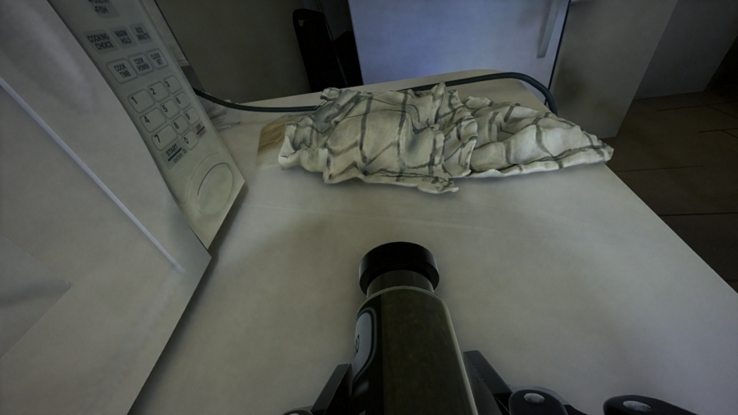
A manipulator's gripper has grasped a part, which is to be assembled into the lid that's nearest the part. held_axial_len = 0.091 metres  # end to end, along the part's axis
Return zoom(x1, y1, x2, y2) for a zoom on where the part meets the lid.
zoom(270, 155, 530, 415)
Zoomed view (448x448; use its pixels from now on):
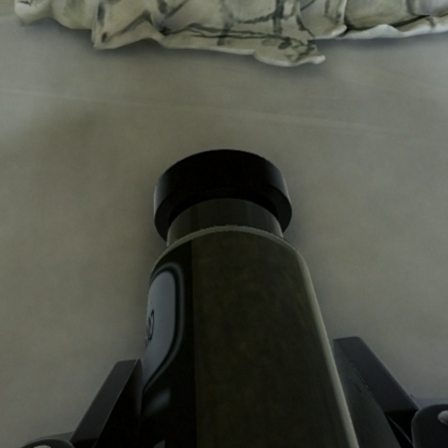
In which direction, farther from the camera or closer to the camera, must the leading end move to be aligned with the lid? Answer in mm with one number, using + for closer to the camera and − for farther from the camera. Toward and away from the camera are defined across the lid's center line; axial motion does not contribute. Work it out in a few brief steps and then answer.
Leading end at (224, 239), lid at (223, 221)
Gap along the axis ≈ 8.3 mm
Pushed straight in, it lands at (221, 216)
Its miss has a component of 5.6 px closer to the camera
Scale that way ≈ 1.8 px/mm
Offset = 5.6 / 1.8 = 3.1 mm
Final answer: -3.1
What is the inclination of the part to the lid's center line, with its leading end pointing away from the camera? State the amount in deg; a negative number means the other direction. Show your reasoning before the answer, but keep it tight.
If it were straight, the part would be seen about 59° from end-on
It's seen about 50° from end-on
Its tail end leans 59 - 50 = 9° closer to the camera, so its leading end points farther from the camera
Final answer: 9
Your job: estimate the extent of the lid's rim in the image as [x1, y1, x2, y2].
[169, 187, 277, 250]
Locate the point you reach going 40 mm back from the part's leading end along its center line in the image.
(238, 380)
